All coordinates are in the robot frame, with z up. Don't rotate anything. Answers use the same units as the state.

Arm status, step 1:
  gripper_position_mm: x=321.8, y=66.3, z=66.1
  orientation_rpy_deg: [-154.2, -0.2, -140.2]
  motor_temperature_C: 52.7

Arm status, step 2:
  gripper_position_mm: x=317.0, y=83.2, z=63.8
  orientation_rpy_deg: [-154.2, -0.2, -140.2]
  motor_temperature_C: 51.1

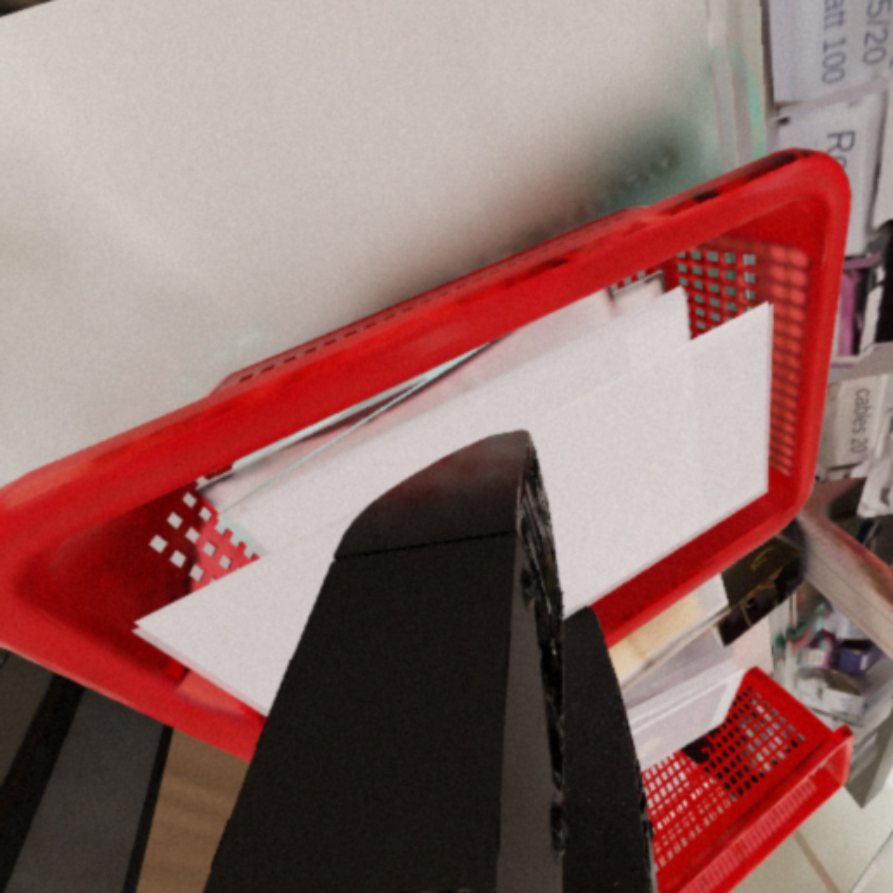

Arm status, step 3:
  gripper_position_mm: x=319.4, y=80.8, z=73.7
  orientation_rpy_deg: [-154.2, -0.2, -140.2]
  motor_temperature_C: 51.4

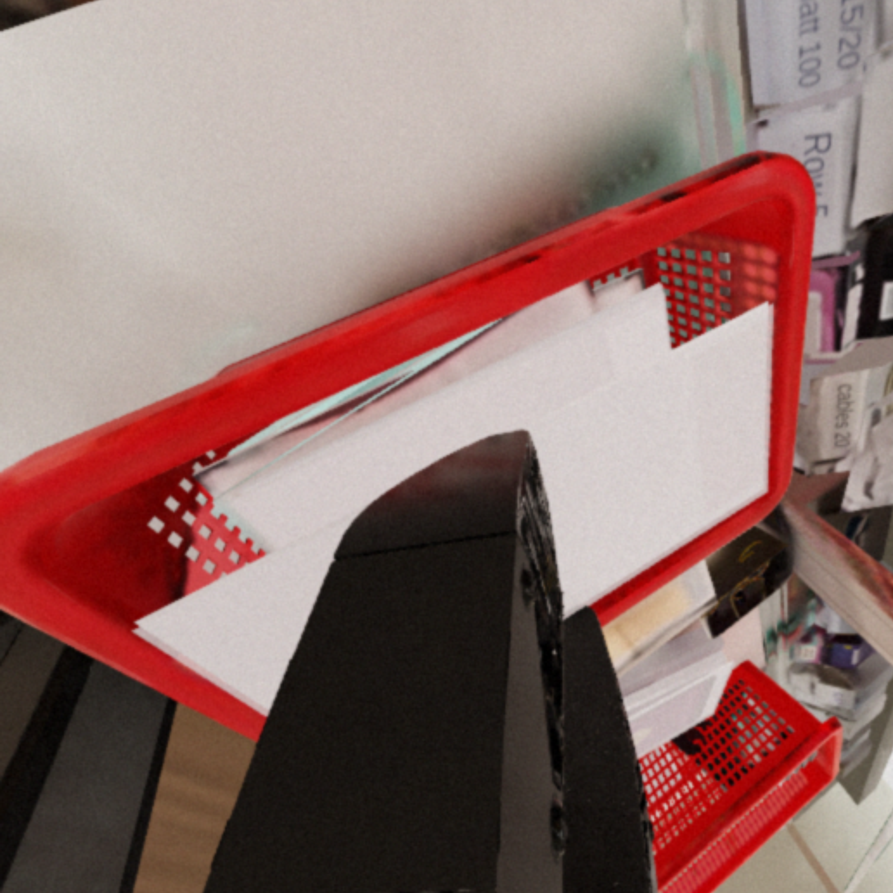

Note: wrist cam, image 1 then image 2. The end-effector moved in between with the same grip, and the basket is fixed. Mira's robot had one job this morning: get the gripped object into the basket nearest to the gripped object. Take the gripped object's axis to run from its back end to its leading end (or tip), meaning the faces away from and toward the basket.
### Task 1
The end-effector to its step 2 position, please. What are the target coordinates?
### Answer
x=317.0, y=83.2, z=63.8
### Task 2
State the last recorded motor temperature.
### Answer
51.4 C
